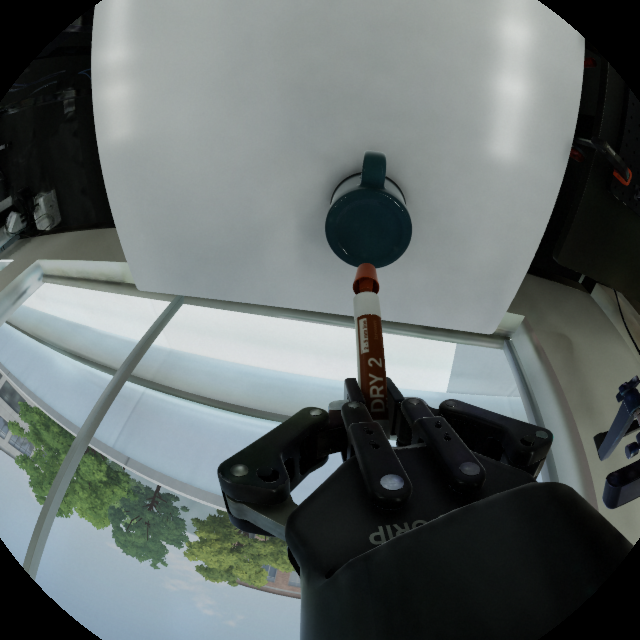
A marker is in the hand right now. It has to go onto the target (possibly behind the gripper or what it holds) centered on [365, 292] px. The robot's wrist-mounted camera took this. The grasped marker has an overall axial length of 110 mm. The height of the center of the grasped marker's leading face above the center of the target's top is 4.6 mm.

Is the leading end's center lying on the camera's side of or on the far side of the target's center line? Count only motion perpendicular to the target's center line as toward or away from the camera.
far side
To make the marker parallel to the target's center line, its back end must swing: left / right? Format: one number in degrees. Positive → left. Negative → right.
7
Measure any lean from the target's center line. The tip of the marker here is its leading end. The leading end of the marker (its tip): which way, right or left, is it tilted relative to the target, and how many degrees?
Left, 7°
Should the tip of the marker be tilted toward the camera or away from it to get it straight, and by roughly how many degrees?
Away from the camera, 22°
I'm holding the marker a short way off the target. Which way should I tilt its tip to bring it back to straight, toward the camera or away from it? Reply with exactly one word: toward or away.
away
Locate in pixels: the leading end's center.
(365, 298)
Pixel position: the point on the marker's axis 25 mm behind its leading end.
(369, 332)
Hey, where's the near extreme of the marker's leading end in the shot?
(366, 290)
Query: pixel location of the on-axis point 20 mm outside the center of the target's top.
(365, 310)
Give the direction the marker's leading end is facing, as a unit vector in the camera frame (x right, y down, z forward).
[0.00, -0.89, 0.46]
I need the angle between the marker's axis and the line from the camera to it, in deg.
59
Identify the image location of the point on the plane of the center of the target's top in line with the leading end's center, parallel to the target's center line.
(366, 294)
